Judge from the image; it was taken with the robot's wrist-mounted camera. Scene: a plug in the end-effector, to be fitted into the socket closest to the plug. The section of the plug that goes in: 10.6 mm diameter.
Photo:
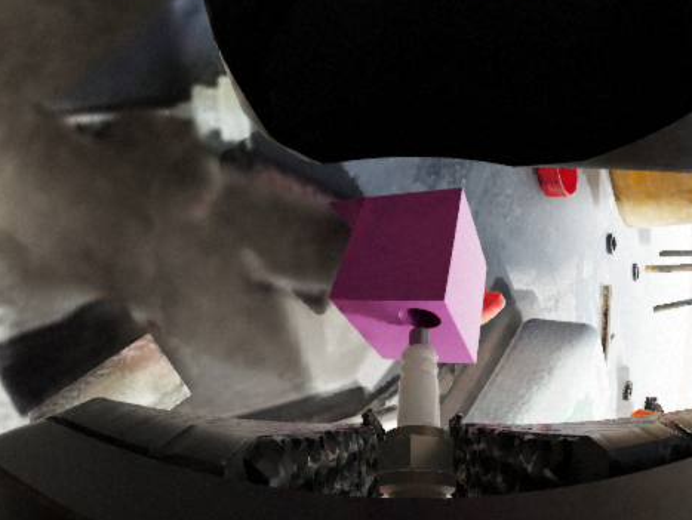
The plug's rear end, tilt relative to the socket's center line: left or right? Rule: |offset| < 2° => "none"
right
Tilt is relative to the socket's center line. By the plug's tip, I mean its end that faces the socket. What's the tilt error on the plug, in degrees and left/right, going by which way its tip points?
9° left
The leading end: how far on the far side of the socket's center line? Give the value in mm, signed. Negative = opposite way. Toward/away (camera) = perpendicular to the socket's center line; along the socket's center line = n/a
+4.4
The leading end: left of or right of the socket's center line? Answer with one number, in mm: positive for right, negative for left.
+0.5
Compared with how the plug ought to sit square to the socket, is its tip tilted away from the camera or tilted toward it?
Away from the camera
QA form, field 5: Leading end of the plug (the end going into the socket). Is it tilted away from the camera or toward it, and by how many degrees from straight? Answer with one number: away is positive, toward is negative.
9°
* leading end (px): (419, 331)
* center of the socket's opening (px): (420, 318)
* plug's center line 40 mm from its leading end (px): (417, 465)
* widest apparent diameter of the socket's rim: 43 px
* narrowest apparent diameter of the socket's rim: 19 px
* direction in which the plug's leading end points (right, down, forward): [0.01, -0.64, 0.77]
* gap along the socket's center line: 1.9 mm
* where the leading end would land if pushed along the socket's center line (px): (420, 325)
